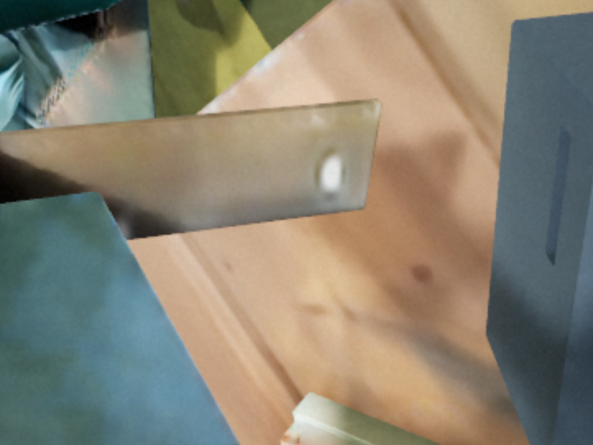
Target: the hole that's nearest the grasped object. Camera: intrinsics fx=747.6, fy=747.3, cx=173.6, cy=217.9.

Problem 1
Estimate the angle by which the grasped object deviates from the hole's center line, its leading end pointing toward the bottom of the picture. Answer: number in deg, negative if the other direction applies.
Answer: -1.1
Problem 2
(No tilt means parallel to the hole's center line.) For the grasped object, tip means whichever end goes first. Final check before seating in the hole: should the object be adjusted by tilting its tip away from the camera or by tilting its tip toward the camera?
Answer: It should be adjusted by tilting its tip 21.9° toward the camera.
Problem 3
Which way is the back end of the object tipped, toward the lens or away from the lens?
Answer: Toward the lens
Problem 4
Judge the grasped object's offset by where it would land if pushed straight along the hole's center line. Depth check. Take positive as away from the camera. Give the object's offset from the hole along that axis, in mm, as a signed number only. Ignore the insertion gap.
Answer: +15.8
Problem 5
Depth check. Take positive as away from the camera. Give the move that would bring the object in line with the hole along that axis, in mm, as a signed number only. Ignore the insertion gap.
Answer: -15.8
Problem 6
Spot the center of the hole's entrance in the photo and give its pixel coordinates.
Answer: (557, 197)
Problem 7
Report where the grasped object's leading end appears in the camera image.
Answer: (371, 155)
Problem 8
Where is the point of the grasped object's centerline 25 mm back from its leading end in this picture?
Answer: (223, 168)
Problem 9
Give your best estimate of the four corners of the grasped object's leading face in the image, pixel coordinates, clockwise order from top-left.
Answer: (377, 97), (384, 102), (366, 210), (359, 204)
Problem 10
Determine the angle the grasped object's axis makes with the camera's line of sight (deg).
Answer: 62.0 degrees
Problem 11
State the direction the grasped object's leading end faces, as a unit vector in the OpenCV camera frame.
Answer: [0.97, -0.10, 0.22]
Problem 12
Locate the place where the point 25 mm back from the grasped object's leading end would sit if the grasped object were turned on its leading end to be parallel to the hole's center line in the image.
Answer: (217, 168)
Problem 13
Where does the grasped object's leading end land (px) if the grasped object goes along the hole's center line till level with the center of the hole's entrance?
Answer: (518, 143)
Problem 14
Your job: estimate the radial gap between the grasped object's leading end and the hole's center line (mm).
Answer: 17.9 mm
